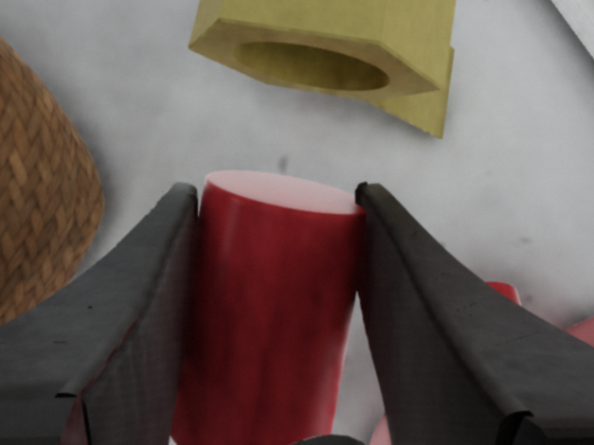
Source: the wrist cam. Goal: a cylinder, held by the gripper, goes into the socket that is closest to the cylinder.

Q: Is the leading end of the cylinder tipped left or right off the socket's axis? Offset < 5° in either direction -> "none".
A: none
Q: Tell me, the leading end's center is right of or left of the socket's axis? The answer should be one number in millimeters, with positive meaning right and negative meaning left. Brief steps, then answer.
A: Leading end at [288, 189], socket at [309, 69]
Gap along the axis ≈ 28.6 mm
Pushed straight in, it lands at [313, 62]
Its miss has a component of 2.0 px right
Scale that way ≈ 4.32 px/mm
Offset = 2.0 / 4.32 = 0.5 mm
So: 0.5
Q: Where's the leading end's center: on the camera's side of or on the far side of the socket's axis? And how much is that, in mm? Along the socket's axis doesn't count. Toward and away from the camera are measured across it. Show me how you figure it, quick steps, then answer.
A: Leading end at [288, 189], socket at [309, 69]
Gap along the axis ≈ 28.6 mm
Pushed straight in, it lands at [313, 62]
Its miss has a component of 7.4 px towards the camera
Scale that way ≈ 1.07 px/mm
Offset = 7.4 / 1.07 = 6.9 mm
So: camera's side, 6.9 mm
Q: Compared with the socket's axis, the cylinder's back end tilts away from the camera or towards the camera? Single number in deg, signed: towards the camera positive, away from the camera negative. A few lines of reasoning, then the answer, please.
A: If it were straight, the cylinder would be seen about 90° from end-on
It's seen about 101° from end-on
Its back end leans 101 - 90 = 11° away from the camera, so its leading end points towards the camera
So: -11
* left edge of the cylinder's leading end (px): [207, 173]
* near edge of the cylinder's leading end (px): [285, 208]
